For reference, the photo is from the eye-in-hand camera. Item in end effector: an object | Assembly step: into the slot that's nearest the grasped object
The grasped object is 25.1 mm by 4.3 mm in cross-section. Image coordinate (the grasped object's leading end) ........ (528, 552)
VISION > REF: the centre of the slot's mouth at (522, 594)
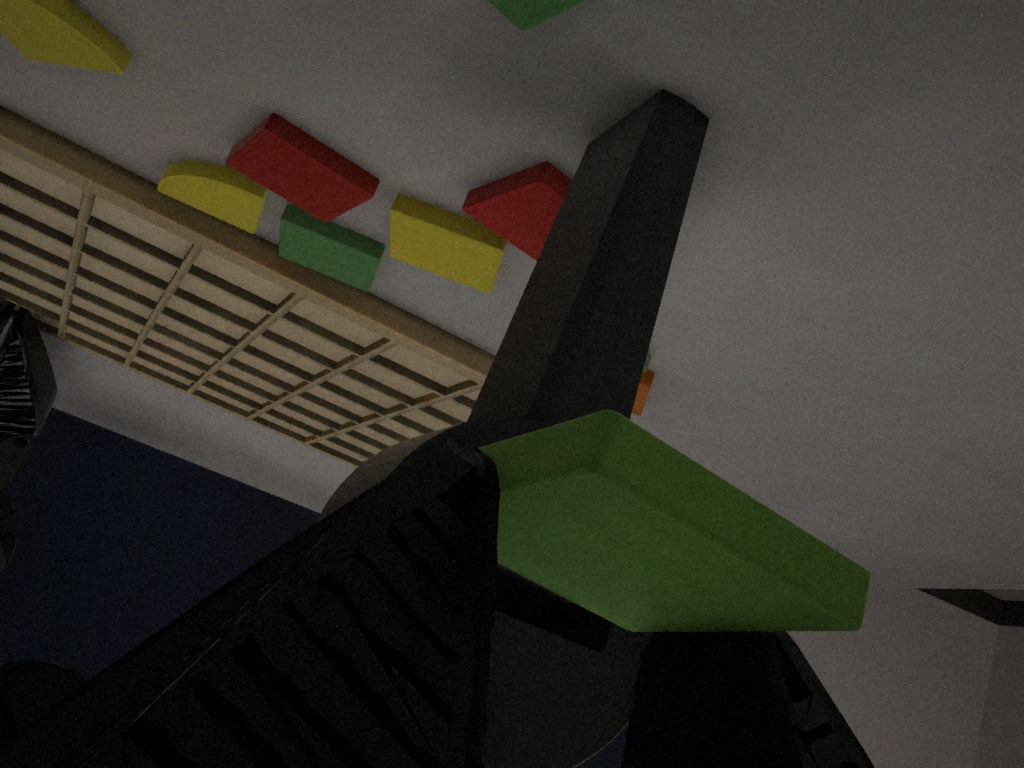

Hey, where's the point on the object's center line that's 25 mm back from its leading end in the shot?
(743, 526)
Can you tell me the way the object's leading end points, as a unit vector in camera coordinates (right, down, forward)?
[-0.54, 0.21, 0.82]
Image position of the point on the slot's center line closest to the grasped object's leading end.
(692, 612)
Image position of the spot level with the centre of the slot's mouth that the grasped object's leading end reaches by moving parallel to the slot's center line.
(395, 550)
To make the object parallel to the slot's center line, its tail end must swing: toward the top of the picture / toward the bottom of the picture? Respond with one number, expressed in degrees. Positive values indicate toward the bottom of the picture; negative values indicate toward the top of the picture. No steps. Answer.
4.7
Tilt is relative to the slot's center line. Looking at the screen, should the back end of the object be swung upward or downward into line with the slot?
downward
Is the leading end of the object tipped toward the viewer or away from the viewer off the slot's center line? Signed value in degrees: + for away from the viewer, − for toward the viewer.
-7.5
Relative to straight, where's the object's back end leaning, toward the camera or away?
It's leaning away from the camera.
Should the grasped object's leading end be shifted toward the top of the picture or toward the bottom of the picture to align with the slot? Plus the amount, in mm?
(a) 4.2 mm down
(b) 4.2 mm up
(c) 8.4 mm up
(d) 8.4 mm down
a
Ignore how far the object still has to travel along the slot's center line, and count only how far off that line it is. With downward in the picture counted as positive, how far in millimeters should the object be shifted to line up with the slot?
+4.2 mm
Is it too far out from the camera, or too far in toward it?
Too far in toward the camera, 16.9 mm.
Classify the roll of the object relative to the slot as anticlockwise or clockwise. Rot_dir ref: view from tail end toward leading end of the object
Clockwise
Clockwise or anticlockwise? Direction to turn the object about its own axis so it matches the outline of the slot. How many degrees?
Anticlockwise, 2.8°
